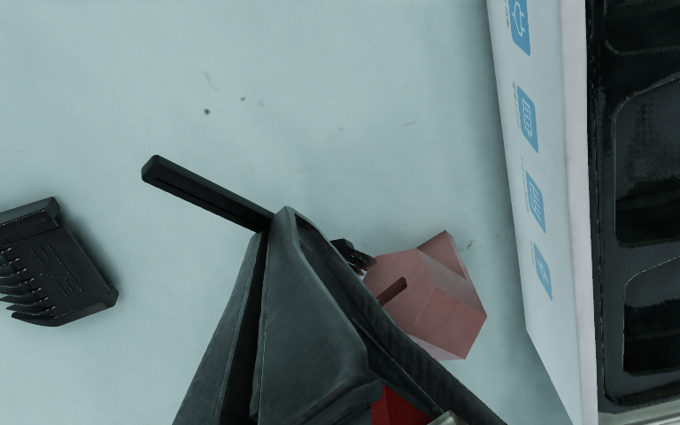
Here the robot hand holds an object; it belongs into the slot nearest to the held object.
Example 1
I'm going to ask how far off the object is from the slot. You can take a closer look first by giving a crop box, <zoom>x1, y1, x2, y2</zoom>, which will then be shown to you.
<zoom>330, 220, 430, 320</zoom>
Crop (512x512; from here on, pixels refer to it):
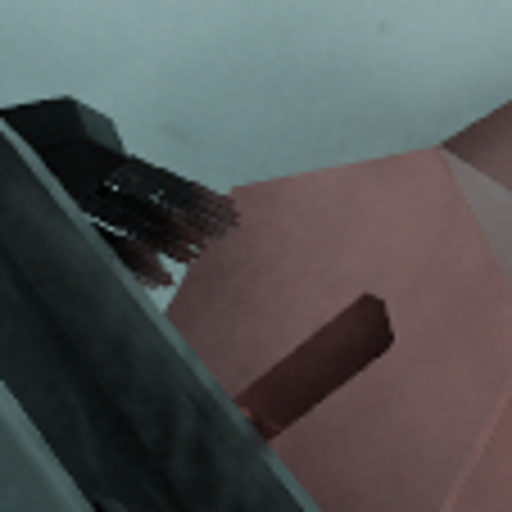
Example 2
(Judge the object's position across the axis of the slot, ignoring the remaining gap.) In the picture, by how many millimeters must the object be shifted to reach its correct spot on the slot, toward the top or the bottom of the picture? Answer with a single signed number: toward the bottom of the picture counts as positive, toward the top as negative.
+2.2 mm
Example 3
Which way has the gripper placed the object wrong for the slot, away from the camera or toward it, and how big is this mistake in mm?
Away from the camera, 8.7 mm.
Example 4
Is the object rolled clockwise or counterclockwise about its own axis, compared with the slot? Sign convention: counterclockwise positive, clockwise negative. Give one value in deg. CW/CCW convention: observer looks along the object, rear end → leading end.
-1.5
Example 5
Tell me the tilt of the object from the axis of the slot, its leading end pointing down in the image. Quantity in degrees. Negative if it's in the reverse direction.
-1.6
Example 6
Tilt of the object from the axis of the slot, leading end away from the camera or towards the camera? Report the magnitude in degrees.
Away, 1.9°
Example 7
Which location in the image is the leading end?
(180, 262)
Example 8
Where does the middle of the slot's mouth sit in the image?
(311, 372)
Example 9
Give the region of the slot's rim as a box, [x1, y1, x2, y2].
[224, 284, 400, 460]
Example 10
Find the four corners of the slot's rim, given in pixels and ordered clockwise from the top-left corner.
(224, 404), (375, 284), (400, 340), (246, 460)
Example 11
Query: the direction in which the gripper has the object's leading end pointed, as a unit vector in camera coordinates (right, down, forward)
[0.65, 0.37, 0.67]
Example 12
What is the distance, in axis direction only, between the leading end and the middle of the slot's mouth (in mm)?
5.7 mm
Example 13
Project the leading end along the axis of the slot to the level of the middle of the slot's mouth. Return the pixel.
(236, 292)
